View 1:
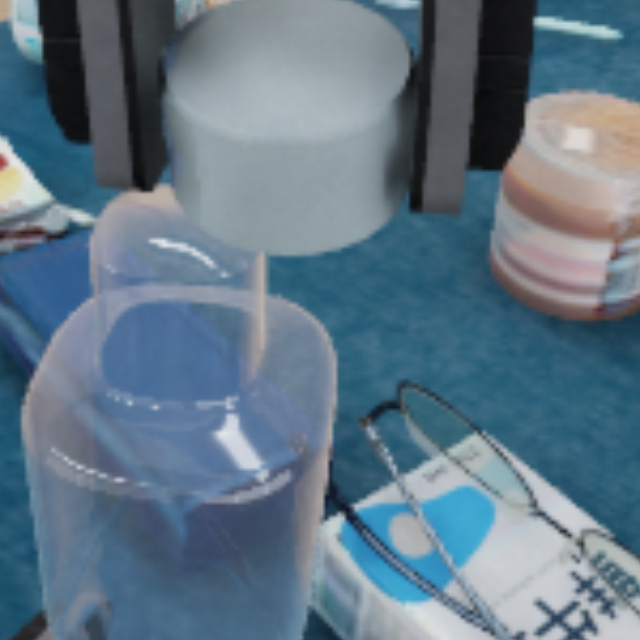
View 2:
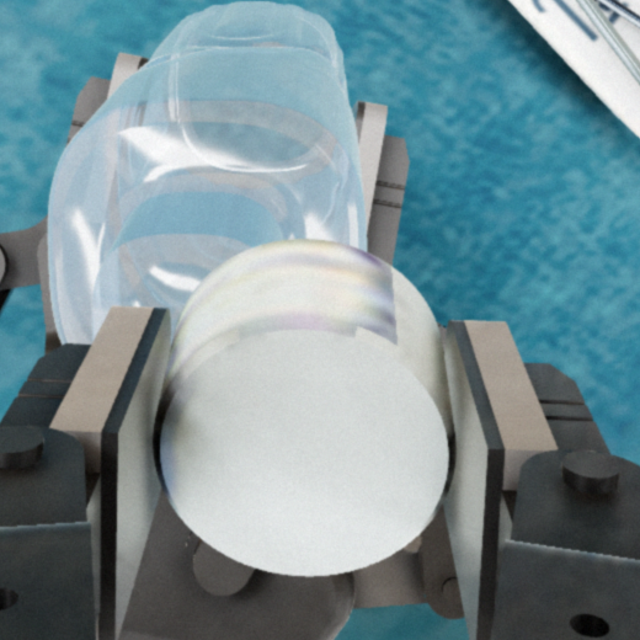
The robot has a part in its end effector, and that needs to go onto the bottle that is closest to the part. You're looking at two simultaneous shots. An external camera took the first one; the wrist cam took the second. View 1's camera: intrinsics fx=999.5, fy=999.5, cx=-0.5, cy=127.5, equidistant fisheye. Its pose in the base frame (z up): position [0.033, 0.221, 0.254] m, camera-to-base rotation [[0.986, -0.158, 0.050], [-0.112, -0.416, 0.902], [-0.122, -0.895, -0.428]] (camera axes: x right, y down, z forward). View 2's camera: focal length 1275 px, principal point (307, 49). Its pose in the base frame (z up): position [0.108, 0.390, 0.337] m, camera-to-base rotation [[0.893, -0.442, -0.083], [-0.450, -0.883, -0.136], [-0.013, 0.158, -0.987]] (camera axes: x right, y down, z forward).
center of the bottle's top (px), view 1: (178, 228)
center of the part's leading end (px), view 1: (290, 167)
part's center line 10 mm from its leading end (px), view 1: (288, 108)
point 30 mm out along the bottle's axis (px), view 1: (169, 35)
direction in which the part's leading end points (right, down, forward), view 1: [0.19, 0.79, 0.58]
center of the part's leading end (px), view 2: (307, 363)
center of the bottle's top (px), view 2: (186, 329)
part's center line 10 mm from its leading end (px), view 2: (306, 412)
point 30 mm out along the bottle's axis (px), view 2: (157, 433)
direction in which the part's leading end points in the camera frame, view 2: [0.02, -0.35, 0.94]
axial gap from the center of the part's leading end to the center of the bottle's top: 11.1 mm
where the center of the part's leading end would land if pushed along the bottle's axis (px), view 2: (308, 329)
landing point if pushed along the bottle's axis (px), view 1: (288, 235)
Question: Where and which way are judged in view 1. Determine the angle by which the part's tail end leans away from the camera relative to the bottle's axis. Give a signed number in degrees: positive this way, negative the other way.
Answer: -11
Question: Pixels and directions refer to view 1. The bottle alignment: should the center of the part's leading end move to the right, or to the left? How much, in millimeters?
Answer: 15.9 mm left
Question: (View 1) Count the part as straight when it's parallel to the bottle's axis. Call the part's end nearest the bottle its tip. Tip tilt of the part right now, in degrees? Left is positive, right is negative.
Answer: -2°
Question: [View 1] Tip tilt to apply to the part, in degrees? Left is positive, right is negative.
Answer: +2°
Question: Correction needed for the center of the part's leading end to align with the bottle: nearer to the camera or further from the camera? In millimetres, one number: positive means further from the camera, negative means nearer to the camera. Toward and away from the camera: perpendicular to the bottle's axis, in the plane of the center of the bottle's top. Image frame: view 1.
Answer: 2.3
